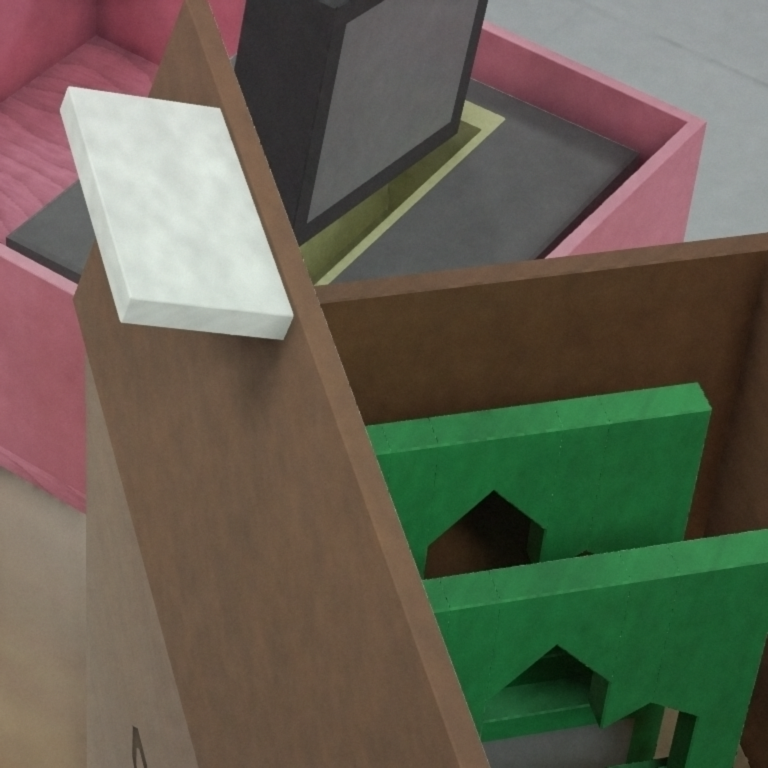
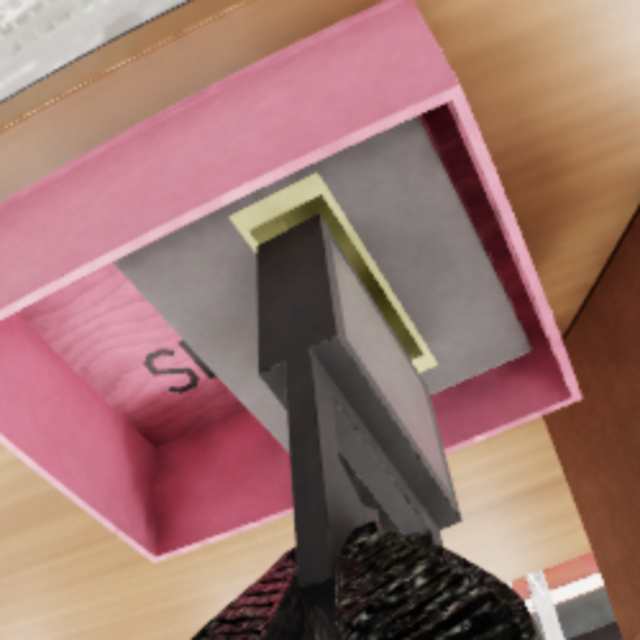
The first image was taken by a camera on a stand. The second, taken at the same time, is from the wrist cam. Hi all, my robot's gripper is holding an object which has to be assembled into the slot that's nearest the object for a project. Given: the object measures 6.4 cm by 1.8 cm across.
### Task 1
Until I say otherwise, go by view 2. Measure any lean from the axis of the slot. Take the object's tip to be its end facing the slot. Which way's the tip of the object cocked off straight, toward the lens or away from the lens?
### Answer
Away
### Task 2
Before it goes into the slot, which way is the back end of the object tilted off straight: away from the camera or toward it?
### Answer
The back end is tilted 9° toward the camera.
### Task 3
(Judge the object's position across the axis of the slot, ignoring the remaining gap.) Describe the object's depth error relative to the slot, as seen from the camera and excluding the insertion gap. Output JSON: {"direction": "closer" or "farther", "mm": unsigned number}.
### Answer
{"direction": "farther", "mm": 3.3}
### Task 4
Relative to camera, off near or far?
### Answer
Far
